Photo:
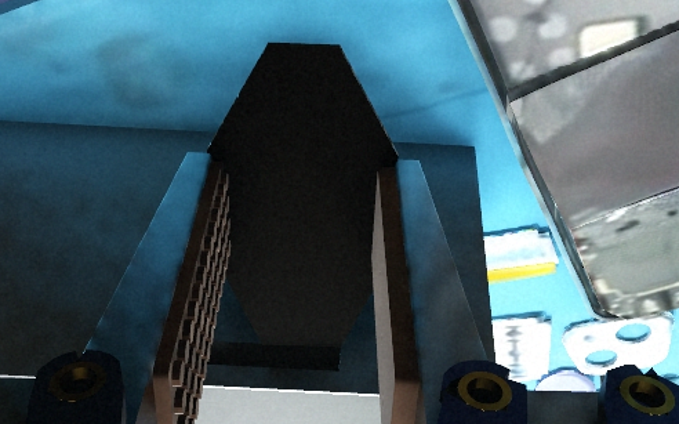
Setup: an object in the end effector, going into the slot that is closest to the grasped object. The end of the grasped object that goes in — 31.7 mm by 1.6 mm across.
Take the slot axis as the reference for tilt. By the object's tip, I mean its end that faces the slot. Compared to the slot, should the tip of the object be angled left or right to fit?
Right.
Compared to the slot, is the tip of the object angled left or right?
Left.
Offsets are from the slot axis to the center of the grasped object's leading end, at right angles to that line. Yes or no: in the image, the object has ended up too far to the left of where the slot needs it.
No
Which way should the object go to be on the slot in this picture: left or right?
left
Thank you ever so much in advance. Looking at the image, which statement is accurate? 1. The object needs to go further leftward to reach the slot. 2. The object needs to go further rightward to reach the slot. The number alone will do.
1
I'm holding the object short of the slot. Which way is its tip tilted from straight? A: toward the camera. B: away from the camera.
A
